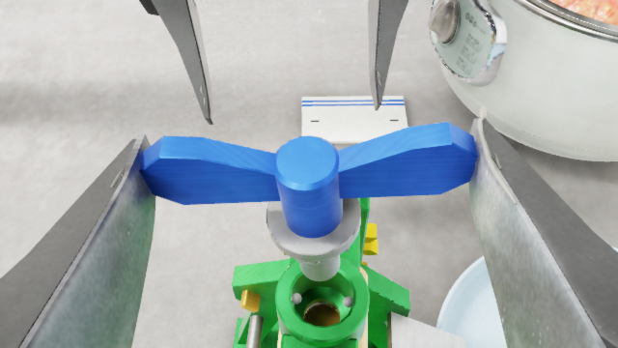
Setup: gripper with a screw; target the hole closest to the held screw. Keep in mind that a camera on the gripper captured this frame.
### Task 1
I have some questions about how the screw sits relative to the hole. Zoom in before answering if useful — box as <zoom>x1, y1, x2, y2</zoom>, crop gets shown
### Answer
<zoom>180, 130, 380, 330</zoom>
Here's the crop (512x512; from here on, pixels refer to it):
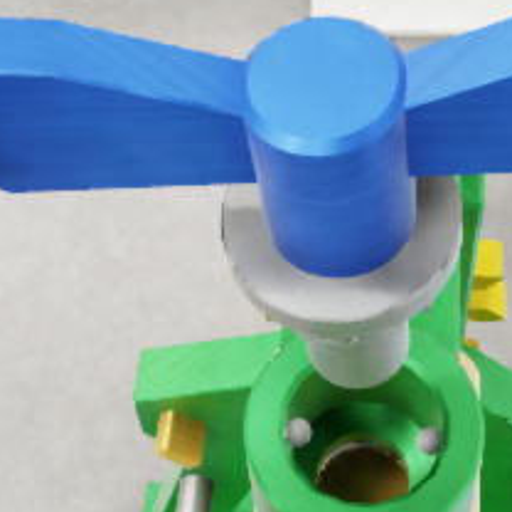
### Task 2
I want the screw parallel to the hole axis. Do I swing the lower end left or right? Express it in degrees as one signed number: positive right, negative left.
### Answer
-3.9
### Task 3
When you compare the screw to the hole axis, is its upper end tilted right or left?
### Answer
Left
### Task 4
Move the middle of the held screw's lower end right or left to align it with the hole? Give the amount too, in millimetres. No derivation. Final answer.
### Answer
Right, 1 mm
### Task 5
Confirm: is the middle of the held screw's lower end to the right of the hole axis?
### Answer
No
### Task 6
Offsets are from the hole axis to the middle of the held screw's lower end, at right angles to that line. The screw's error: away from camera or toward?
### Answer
Away from the camera.
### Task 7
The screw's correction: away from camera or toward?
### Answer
Toward the camera.
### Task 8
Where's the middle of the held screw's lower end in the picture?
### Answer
[358, 346]
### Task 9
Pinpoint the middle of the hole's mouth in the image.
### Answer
[363, 423]
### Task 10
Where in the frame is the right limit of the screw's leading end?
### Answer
[410, 346]
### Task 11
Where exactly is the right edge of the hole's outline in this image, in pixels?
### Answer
[445, 426]
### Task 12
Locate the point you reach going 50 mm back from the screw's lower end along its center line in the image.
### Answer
[324, 93]
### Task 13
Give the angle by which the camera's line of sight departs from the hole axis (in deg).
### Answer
24.0°
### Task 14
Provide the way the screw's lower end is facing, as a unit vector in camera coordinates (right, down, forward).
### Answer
[0.08, 0.58, 0.81]
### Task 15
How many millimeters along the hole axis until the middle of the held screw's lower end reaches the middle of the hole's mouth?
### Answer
14 mm
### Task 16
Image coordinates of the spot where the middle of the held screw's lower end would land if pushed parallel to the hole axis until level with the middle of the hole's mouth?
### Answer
[357, 399]
